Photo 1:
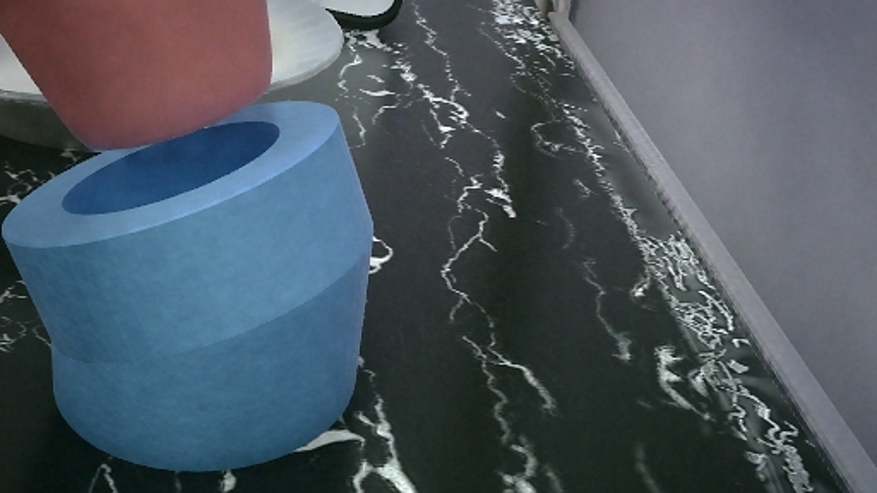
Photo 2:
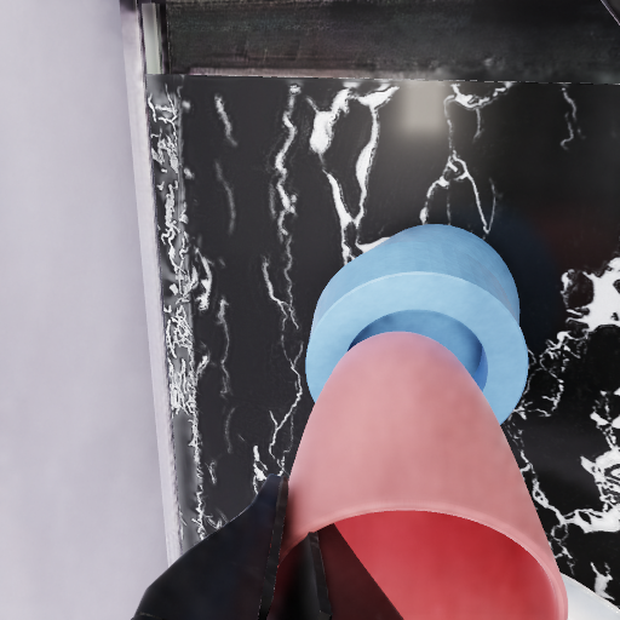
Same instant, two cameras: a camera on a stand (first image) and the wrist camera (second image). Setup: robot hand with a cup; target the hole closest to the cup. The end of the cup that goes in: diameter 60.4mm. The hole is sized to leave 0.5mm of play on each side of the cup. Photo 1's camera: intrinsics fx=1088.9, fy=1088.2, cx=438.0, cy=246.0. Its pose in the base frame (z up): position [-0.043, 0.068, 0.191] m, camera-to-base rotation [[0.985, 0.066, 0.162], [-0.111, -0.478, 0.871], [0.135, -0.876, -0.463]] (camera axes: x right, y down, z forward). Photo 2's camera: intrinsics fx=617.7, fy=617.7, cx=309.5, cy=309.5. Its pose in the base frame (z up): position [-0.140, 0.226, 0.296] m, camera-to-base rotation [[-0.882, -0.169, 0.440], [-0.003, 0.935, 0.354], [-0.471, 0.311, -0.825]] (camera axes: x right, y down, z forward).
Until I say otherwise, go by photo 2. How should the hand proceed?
Shift the cup 0.71 cm right and 0.36 cm farther from the camera. Then push it straight in.
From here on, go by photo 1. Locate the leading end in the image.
(180, 116)
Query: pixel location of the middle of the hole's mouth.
(172, 164)
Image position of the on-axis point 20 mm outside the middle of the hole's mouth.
(145, 96)
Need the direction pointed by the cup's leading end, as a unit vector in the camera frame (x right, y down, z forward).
[0.26, 0.88, 0.38]
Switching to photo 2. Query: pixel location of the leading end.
(398, 383)
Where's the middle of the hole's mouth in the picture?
(414, 372)
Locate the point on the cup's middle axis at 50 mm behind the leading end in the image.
(402, 466)
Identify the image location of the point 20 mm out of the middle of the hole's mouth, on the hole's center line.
(417, 400)
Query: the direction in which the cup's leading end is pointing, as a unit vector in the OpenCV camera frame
[0.10, -0.46, 0.88]
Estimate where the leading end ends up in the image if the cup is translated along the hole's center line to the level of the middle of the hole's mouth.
(397, 366)
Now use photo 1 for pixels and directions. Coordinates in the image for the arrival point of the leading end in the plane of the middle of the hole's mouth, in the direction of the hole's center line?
(197, 160)
